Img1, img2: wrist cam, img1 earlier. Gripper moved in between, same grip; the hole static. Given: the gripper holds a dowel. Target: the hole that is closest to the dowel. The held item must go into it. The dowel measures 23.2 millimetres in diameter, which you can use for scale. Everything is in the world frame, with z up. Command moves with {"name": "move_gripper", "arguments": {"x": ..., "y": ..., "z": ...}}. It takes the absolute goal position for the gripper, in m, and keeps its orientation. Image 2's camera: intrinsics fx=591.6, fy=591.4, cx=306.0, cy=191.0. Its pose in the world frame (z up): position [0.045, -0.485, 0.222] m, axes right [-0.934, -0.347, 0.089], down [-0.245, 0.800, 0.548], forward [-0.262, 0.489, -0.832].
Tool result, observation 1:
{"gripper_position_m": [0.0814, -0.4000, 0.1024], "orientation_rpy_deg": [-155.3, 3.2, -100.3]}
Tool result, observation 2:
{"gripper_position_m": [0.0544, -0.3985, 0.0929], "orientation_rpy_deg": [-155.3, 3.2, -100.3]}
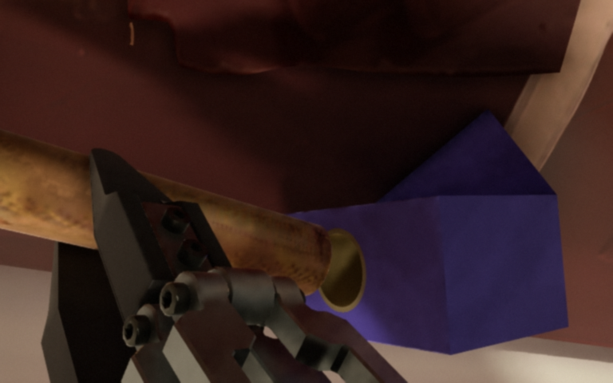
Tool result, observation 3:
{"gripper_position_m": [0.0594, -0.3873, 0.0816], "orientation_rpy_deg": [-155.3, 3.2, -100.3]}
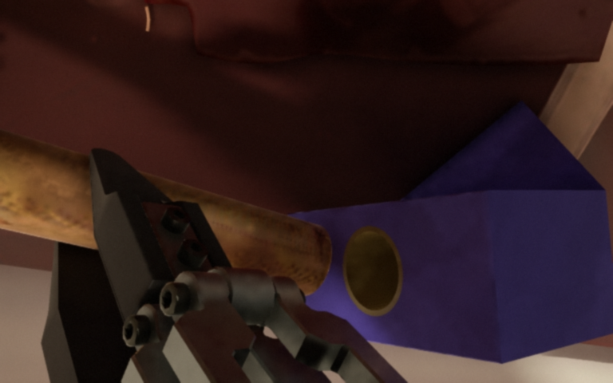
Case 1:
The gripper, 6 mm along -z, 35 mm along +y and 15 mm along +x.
{"name": "move_gripper", "arguments": {"x": 0.0744, "y": -0.3523, "z": 0.0756}}
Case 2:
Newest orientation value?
[-155.3, 3.2, -100.3]
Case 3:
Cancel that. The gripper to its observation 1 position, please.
{"name": "move_gripper", "arguments": {"x": 0.0814, "y": -0.4000, "z": 0.1024}}
